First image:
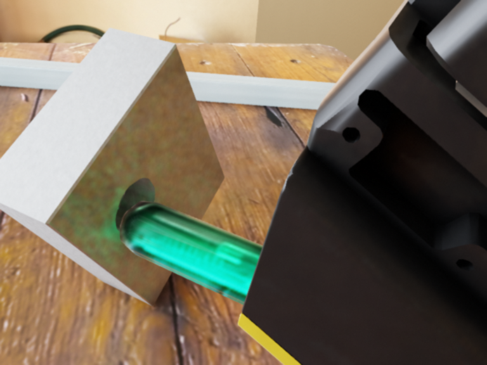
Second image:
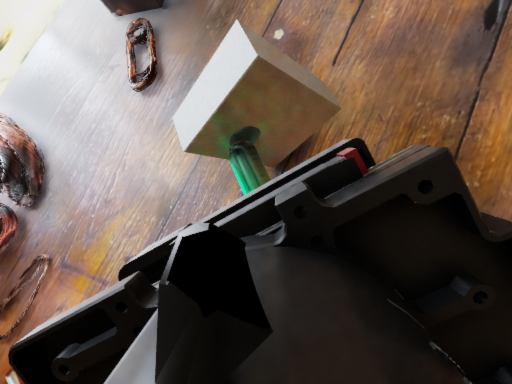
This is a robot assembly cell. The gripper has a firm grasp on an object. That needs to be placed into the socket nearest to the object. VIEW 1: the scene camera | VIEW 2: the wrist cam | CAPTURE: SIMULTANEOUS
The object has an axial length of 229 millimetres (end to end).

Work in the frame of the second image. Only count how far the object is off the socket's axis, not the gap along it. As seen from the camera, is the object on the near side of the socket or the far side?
far

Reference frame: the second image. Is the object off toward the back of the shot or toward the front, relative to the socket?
Toward the back

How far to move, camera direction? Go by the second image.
1.9 mm toward the camera.

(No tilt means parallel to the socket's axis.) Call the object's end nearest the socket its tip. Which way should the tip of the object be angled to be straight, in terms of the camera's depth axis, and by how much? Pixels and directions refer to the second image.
Away from the camera, 2°

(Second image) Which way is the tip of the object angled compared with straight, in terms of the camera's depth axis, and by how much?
Toward the camera, 2°

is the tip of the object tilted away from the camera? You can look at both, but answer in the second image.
no

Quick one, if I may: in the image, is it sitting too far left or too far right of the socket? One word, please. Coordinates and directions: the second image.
left

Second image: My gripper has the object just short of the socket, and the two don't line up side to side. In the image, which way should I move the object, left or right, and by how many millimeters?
Right, 5.8 mm
